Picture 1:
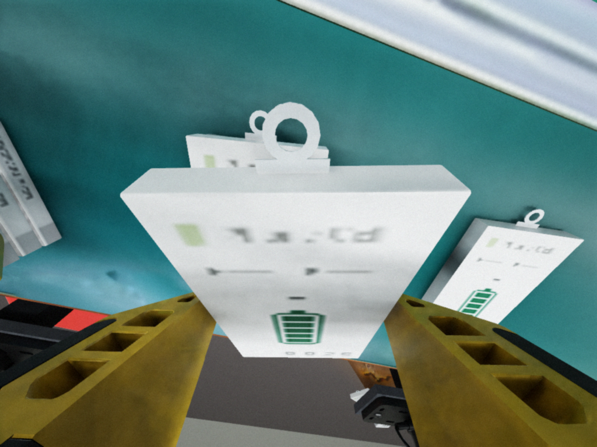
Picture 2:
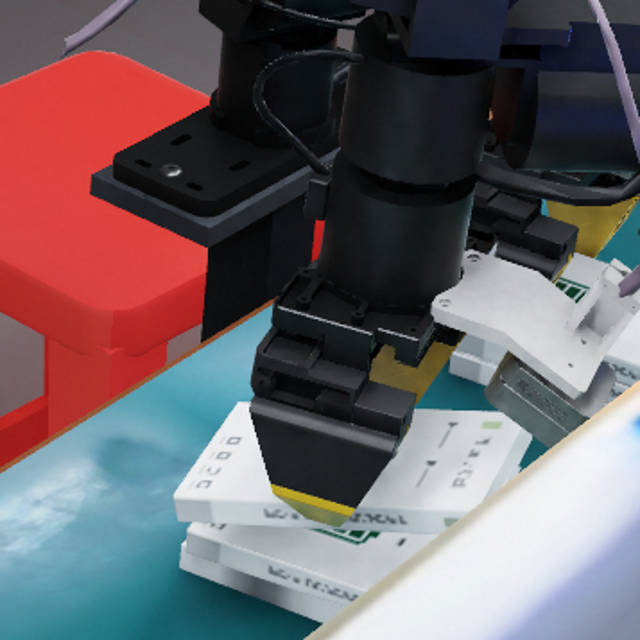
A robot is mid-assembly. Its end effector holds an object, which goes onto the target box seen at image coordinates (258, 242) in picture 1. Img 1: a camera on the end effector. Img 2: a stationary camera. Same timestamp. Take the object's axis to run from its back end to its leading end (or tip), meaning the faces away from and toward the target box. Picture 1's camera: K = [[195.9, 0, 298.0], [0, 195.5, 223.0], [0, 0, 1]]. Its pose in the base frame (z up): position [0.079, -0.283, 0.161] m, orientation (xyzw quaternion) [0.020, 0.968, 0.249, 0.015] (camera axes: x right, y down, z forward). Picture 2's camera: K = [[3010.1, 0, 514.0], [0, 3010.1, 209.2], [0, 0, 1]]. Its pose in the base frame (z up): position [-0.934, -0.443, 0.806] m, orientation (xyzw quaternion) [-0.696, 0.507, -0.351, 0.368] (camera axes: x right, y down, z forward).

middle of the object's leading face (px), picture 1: [298, 290]
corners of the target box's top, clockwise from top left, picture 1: [184, 134], [330, 149], [304, 309], [213, 302]
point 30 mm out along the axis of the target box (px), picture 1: [248, 272]
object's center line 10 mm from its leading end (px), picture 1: [298, 310]
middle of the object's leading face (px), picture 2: [357, 480]
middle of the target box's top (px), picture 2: [363, 529]
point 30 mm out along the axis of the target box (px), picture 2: [370, 472]
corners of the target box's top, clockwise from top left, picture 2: [265, 440], [537, 530], [469, 625], [185, 528]
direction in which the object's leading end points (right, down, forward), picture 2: [0.11, 0.90, 0.43]
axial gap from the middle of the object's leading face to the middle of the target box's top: 45 mm
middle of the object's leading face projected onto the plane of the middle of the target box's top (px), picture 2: [347, 566]
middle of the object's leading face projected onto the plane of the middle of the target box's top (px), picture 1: [299, 240]
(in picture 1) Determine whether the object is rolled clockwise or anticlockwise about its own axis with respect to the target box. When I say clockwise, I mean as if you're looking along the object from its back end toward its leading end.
anticlockwise
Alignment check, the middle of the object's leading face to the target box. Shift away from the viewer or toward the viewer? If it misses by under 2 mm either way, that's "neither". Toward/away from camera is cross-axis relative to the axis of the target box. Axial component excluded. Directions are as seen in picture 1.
away
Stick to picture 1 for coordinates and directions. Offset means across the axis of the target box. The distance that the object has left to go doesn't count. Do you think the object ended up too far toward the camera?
Yes
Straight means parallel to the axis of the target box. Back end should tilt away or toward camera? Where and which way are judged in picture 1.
toward
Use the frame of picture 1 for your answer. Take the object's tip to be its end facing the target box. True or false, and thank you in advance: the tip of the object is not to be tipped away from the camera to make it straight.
False
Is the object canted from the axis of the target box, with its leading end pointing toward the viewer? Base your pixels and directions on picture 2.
yes
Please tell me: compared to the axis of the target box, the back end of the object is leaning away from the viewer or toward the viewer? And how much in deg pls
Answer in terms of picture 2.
away, 4°
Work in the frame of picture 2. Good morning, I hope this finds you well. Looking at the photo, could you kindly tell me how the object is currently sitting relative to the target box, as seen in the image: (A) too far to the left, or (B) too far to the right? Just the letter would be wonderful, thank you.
A
